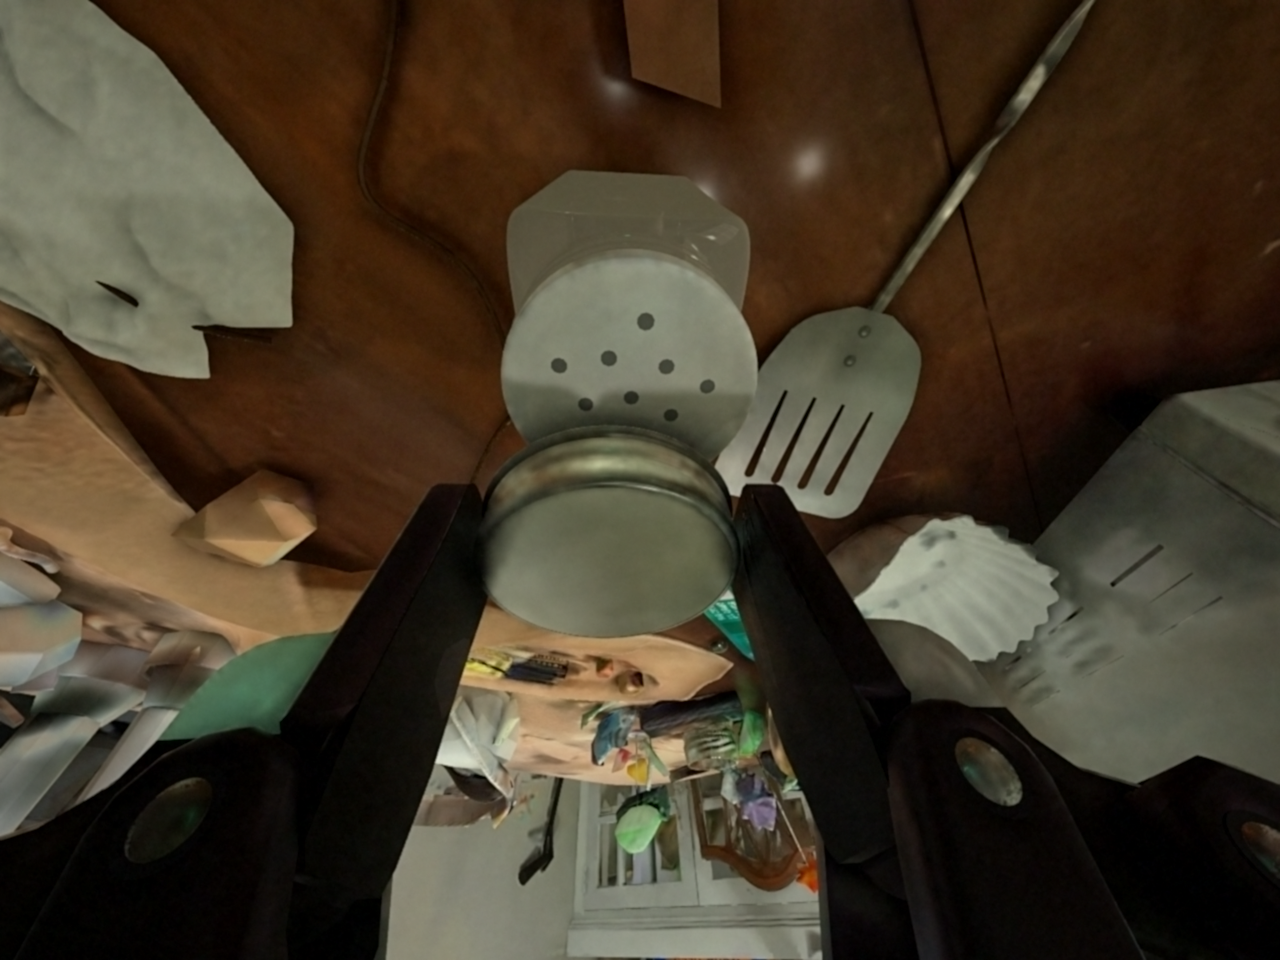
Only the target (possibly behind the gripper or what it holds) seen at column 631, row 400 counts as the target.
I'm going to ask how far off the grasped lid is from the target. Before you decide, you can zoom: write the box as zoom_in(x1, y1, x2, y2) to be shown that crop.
zoom_in(370, 110, 1070, 810)
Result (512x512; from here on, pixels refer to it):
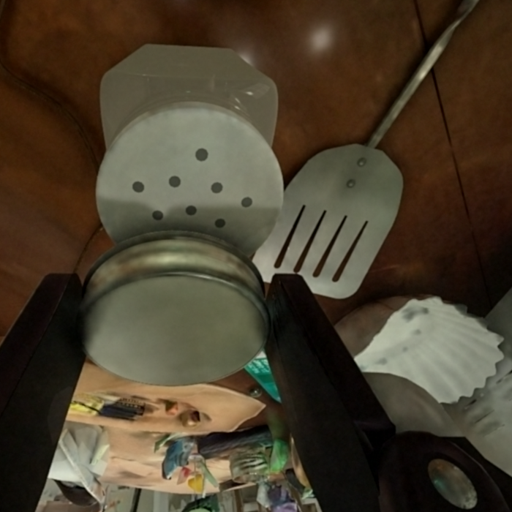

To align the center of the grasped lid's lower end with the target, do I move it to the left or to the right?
right

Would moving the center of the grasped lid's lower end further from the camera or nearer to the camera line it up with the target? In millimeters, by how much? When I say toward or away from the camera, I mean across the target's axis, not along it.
23.1 mm nearer

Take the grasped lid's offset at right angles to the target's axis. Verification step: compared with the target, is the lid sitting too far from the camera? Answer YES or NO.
YES
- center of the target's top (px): (191, 212)
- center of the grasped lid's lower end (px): (175, 304)
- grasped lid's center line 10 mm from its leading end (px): (175, 337)
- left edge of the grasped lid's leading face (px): (85, 306)
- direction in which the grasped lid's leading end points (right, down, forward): [-0.05, -0.66, 0.75]
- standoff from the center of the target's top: 5.4 mm
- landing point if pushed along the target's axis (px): (176, 289)
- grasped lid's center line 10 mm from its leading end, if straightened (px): (175, 338)
